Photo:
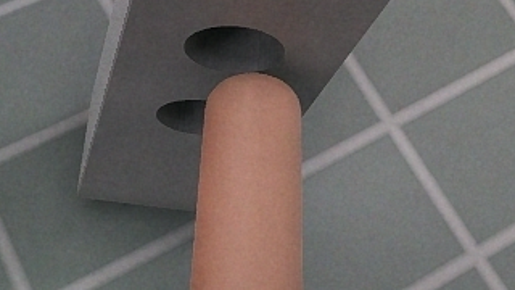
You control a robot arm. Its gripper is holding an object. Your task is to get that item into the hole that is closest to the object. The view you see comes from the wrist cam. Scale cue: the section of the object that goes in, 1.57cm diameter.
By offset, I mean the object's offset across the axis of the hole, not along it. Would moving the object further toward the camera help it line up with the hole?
Yes
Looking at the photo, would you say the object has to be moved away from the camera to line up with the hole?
No
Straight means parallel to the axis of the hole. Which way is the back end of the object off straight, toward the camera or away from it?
Toward the camera, by 17°.
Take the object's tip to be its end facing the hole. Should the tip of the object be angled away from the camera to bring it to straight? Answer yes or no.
no
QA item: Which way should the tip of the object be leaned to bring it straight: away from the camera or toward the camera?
The tip should be leaned 17° toward the camera.
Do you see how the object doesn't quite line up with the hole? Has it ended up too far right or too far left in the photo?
It's ended up too far right.
